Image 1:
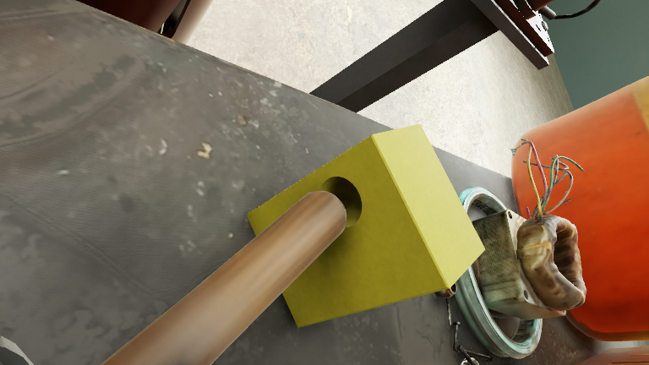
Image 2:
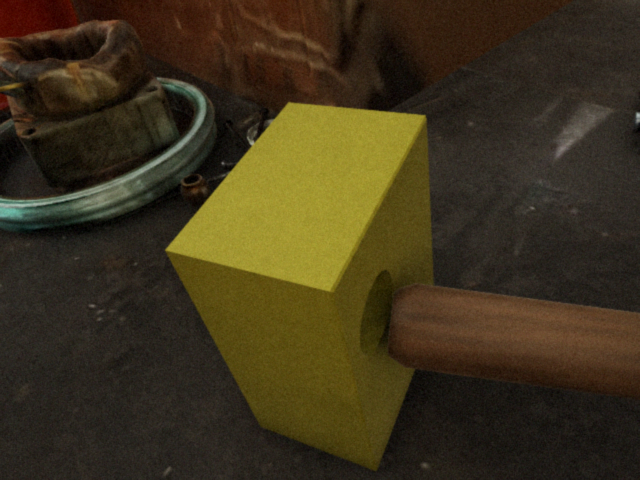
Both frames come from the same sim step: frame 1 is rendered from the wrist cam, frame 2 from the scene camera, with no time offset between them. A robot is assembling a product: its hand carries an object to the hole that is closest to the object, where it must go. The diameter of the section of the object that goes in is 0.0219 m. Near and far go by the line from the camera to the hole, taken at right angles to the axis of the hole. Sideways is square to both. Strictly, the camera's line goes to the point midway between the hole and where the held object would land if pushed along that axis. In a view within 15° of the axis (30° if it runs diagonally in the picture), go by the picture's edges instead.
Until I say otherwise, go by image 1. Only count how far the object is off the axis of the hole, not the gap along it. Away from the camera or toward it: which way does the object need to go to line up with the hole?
toward
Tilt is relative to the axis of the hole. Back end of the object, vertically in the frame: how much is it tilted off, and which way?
15°, down
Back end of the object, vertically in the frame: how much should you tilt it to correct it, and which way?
15°, up
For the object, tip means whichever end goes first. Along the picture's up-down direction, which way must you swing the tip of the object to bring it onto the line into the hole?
Downward
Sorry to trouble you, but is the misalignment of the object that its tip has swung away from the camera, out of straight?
No
